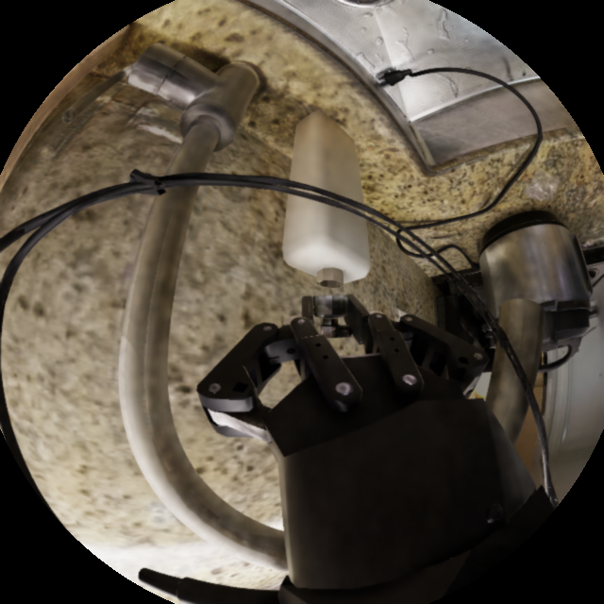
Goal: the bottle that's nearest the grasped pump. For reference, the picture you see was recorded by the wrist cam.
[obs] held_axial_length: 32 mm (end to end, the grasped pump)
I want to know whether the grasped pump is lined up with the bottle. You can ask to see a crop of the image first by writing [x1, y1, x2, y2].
[270, 250, 370, 350]
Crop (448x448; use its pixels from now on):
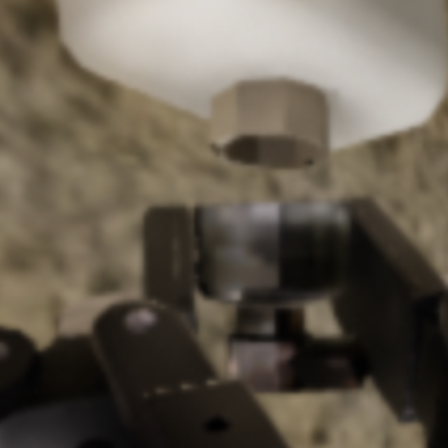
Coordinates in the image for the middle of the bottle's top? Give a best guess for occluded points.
(270, 151)
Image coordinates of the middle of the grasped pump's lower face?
(271, 199)
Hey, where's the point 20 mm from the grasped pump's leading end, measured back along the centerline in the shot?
(270, 323)
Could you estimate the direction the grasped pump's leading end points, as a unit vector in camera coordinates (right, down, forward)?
[0.00, -1.00, -0.06]
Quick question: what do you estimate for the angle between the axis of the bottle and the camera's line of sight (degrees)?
71 degrees
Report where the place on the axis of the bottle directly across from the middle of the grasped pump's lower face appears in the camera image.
(269, 199)
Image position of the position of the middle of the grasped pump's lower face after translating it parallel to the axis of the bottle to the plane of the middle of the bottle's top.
(272, 151)
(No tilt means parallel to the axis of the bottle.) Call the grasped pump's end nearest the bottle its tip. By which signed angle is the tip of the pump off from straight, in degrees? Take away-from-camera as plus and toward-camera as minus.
-18°
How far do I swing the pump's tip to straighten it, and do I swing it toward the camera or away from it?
18°, away from the camera
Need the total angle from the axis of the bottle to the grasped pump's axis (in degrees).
18 degrees
